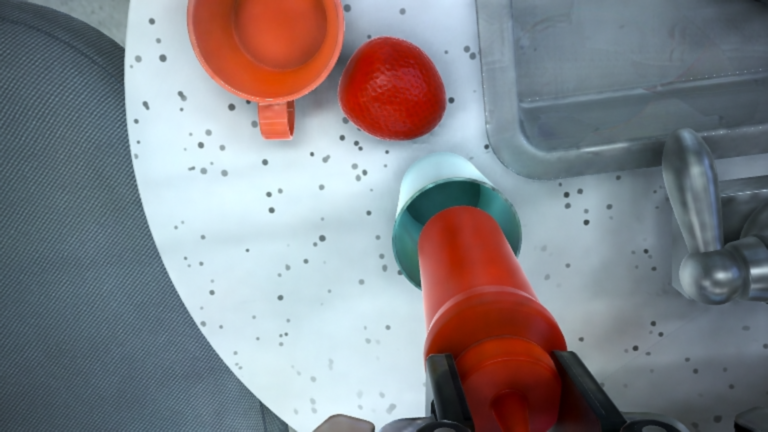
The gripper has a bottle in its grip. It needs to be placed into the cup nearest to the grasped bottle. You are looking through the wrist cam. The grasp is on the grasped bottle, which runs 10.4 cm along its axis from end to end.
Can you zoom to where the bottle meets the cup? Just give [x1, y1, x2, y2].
[360, 82, 710, 432]
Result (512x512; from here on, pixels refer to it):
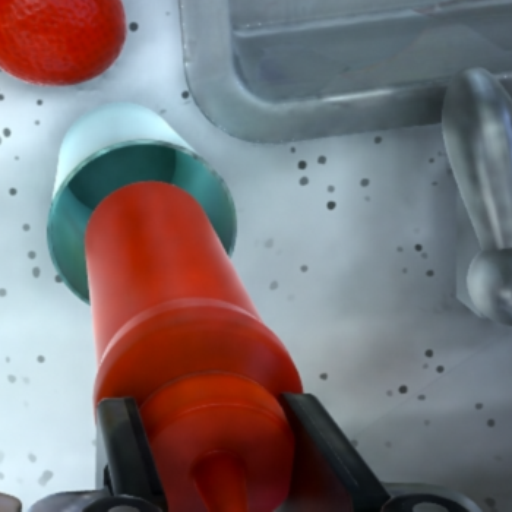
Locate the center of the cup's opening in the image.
(142, 232)
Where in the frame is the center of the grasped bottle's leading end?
(146, 236)
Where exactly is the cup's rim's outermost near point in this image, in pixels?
(114, 149)
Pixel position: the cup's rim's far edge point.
(168, 310)
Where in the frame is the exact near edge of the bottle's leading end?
(128, 182)
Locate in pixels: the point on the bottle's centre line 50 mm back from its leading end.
(178, 342)
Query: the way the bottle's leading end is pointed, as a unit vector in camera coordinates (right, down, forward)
[-0.02, -0.39, 0.92]
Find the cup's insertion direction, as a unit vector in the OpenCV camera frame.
[-0.01, -0.31, 0.95]
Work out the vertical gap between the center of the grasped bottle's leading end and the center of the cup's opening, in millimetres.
3.6 mm
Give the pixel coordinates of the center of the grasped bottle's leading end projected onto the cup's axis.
(143, 237)
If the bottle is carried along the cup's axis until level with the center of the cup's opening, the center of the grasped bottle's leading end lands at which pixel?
(144, 231)
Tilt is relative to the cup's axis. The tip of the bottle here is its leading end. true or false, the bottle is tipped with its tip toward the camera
true
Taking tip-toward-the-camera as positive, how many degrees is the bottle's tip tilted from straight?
5 degrees
